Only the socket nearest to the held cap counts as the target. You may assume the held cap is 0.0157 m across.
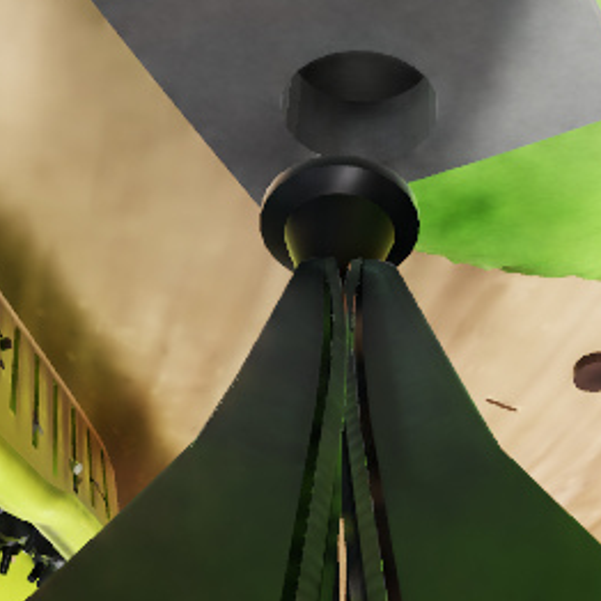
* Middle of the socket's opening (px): (359, 109)
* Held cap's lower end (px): (340, 210)
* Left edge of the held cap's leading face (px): (261, 206)
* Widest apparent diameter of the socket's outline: 158 px
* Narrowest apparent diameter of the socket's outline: 112 px
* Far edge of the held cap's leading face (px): (337, 266)
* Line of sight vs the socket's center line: 44 deg
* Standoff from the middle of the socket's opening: 14.5 mm
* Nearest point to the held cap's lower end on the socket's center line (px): (355, 210)
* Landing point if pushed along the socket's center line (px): (345, 109)
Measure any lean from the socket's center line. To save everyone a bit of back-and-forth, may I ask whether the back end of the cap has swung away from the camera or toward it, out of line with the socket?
Toward
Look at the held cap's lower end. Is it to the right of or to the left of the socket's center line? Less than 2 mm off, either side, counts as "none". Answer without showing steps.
none
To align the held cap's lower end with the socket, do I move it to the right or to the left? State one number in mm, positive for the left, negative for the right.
-1.5
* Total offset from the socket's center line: 1.5 mm
